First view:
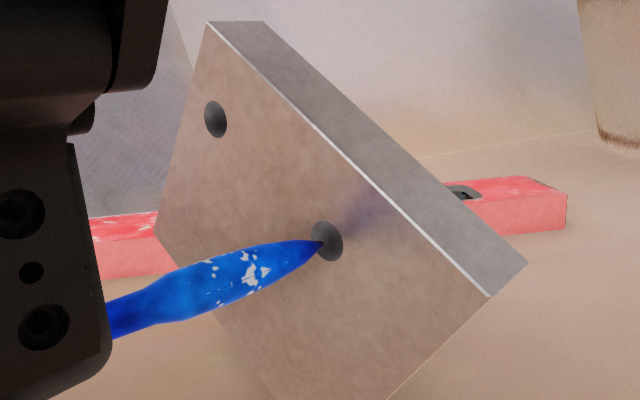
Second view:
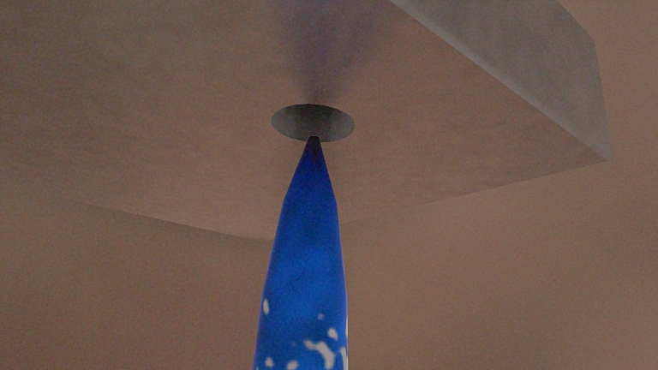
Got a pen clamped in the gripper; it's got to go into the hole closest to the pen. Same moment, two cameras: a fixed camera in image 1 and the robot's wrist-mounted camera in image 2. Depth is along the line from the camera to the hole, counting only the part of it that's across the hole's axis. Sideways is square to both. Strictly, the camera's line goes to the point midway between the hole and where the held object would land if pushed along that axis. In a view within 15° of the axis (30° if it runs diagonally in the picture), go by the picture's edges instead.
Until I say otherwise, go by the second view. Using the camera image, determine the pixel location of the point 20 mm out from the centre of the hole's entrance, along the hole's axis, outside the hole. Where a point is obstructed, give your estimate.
[303, 264]
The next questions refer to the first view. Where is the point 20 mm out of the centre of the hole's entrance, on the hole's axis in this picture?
[273, 266]
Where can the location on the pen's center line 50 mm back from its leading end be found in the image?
[157, 302]
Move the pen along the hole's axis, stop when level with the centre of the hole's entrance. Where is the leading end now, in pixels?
[327, 241]
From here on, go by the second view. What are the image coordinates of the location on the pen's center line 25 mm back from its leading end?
[302, 320]
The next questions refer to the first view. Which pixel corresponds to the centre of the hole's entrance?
[326, 241]
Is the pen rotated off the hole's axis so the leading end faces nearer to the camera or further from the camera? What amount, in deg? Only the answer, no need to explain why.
Further, 3°
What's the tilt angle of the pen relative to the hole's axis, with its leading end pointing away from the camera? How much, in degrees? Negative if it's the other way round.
3
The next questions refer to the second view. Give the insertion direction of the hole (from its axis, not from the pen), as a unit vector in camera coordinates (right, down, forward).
[0.05, -0.94, 0.33]
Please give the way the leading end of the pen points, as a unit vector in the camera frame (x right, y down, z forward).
[0.04, -0.91, 0.41]
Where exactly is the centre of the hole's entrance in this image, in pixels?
[313, 124]
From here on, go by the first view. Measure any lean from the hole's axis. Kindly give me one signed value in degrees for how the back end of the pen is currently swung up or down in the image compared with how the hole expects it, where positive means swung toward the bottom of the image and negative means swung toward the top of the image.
-4°
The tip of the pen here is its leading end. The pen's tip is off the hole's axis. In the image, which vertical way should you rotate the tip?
Up
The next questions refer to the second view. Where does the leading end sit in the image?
[313, 138]
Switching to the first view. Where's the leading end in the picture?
[322, 243]
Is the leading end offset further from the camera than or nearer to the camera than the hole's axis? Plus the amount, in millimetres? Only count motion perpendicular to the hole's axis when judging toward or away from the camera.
Nearer, 0.2 mm
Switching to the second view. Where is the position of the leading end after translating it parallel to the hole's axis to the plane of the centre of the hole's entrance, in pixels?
[314, 124]
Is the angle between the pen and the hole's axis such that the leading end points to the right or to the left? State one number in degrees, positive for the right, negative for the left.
0
